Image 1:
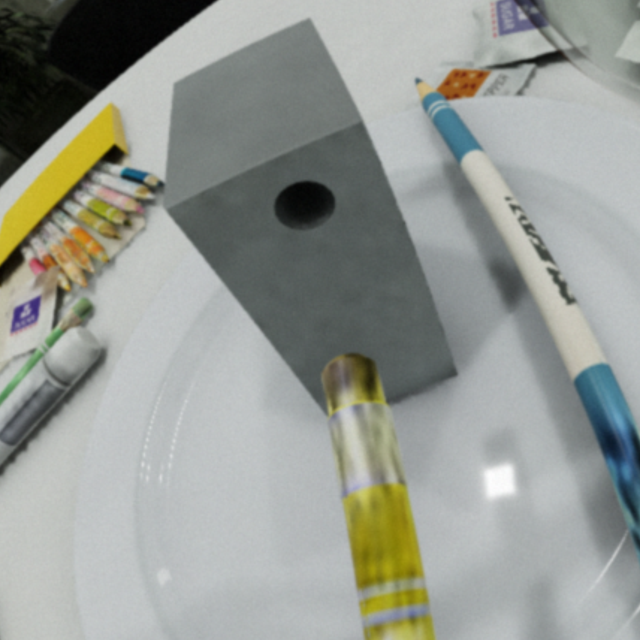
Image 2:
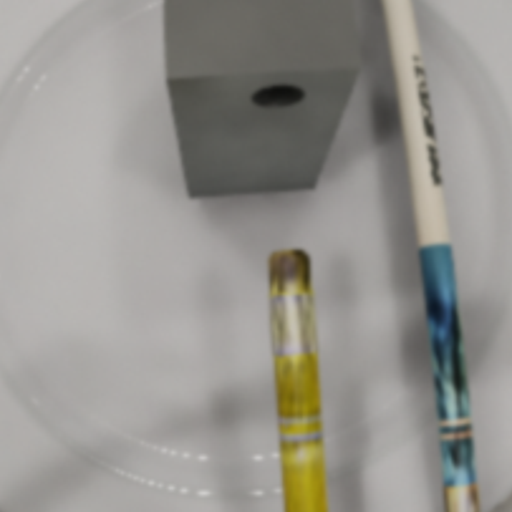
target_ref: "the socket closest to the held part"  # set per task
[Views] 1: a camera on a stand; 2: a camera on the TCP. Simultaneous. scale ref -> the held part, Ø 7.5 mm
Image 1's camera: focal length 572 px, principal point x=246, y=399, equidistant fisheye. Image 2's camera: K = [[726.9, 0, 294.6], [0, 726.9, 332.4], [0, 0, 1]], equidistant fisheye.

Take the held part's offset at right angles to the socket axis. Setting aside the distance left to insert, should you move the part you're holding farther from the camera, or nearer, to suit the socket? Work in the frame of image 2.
Nearer
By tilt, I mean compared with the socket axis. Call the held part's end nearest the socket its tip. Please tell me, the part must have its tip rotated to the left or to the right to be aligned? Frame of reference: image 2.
To the left.
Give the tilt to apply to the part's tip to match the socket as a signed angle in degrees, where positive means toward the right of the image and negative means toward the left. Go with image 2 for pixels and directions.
-1.5°
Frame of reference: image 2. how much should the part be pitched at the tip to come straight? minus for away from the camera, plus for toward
-6.4°
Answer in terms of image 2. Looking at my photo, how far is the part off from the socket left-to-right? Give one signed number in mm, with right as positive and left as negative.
-0.8 mm
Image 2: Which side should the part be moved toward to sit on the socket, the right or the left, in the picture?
right
